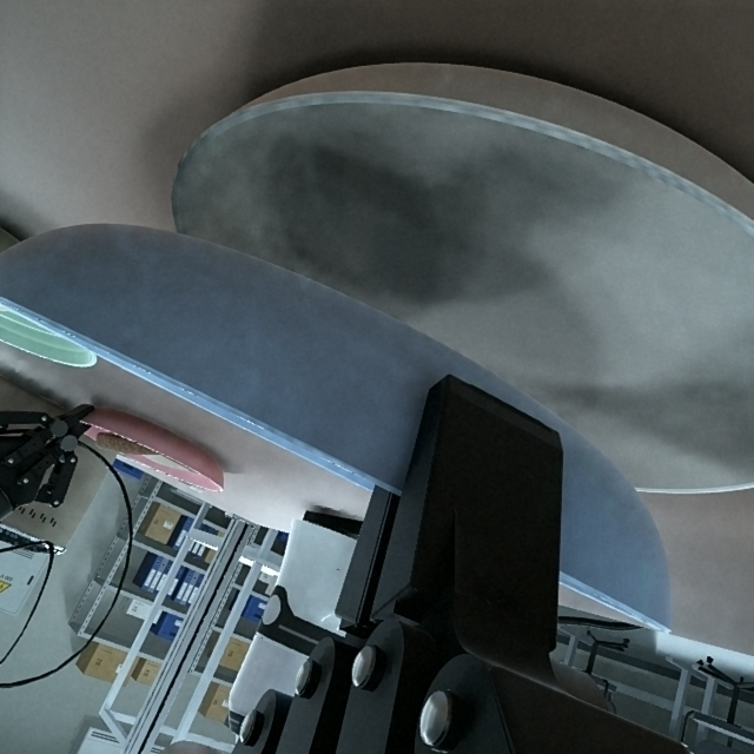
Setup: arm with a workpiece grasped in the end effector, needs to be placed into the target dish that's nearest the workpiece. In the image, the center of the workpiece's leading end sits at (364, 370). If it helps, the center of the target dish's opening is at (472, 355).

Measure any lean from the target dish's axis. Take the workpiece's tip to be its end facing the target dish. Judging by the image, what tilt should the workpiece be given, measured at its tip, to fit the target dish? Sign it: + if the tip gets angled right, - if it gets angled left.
-3°

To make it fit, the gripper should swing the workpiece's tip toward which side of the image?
Left

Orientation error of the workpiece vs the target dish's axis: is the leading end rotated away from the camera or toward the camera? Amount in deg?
Toward, 10°

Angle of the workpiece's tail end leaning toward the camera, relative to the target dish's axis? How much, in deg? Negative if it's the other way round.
-10

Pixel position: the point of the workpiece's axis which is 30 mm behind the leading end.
(319, 461)

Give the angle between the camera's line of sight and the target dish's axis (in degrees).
66°

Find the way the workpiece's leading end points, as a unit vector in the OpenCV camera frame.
[0.44, -0.88, 0.16]

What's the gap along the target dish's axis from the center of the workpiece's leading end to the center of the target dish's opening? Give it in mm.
18.4 mm

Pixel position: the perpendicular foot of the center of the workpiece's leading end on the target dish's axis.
(451, 408)

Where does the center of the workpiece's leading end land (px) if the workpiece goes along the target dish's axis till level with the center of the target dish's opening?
(387, 318)
